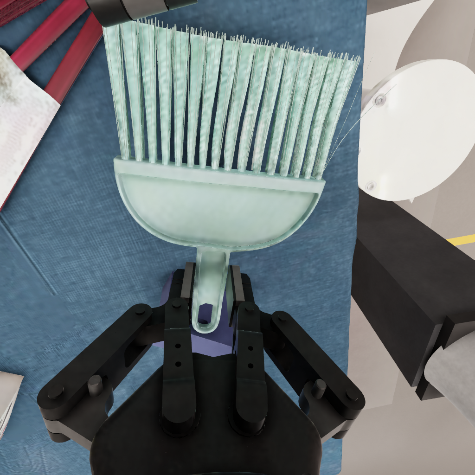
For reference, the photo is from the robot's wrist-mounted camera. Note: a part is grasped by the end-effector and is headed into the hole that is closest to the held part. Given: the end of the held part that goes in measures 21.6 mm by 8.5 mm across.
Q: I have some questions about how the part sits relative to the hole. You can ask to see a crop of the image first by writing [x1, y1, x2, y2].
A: [180, 240, 290, 350]
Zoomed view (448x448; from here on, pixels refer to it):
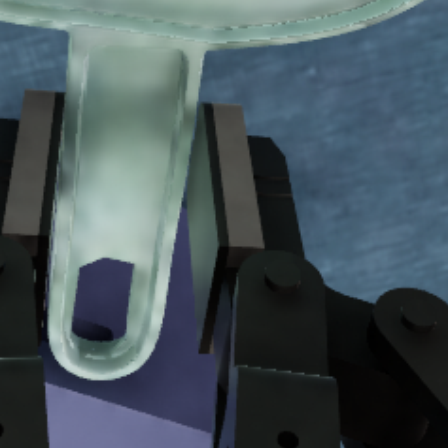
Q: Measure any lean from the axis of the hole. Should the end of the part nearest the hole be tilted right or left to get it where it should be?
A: left
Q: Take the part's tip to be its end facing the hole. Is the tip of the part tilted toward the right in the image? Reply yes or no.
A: yes
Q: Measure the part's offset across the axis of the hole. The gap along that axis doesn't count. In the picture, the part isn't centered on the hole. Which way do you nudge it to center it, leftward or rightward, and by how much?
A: Leftward, 9.6 mm
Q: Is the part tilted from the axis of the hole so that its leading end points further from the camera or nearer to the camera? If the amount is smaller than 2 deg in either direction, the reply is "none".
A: Further
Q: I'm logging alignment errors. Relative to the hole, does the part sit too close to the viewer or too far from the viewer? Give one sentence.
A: It sits too close to the viewer.
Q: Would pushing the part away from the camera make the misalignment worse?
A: No
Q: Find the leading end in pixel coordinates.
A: (98, 366)
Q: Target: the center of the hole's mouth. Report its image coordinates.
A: (64, 330)
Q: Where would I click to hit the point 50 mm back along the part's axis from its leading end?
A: (120, 163)
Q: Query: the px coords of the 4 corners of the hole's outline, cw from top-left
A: (15, 296), (113, 329), (113, 363), (12, 331)
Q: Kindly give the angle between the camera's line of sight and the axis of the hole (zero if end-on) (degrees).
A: 49 deg
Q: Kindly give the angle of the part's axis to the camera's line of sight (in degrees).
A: 43 deg
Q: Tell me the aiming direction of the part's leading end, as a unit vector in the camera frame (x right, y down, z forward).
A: [-0.13, 0.87, 0.48]
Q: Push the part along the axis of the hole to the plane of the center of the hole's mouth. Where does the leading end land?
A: (93, 372)
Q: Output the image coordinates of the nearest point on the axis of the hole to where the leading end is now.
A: (69, 324)
